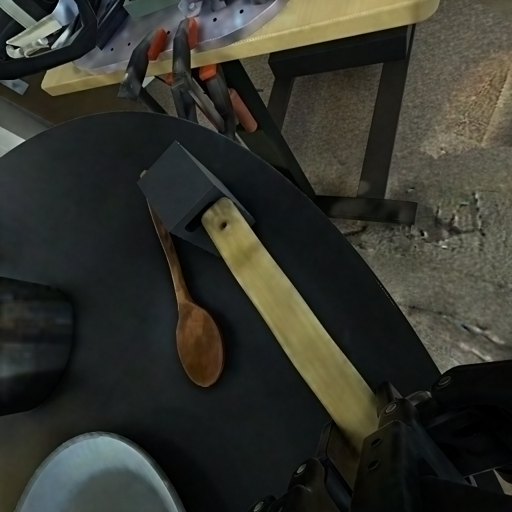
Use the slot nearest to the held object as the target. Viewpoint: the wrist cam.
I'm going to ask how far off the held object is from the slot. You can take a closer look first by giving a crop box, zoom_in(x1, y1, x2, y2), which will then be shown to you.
zoom_in(170, 130, 340, 300)
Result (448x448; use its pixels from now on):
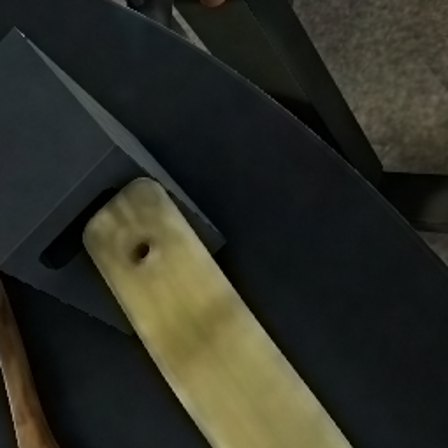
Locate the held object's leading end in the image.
(114, 203)
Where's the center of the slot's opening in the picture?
(83, 229)
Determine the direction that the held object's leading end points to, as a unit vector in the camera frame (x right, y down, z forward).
[-0.51, -0.72, 0.48]
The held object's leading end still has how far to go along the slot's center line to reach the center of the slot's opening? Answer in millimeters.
2.5 mm
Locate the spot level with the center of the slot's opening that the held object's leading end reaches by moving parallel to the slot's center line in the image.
(110, 197)
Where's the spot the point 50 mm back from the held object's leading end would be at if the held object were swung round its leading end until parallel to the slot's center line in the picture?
(223, 337)
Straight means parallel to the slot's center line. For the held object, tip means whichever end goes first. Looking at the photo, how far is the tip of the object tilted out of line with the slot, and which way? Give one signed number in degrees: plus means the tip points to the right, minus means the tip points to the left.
3°
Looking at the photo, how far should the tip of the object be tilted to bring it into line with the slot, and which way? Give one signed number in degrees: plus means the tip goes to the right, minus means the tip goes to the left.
-3°
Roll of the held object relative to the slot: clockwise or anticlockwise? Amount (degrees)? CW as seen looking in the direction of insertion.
Clockwise, 1°
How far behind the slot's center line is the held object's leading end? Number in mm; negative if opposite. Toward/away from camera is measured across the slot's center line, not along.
-3.5
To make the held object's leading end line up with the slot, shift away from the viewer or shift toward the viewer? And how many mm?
Away, 3.5 mm
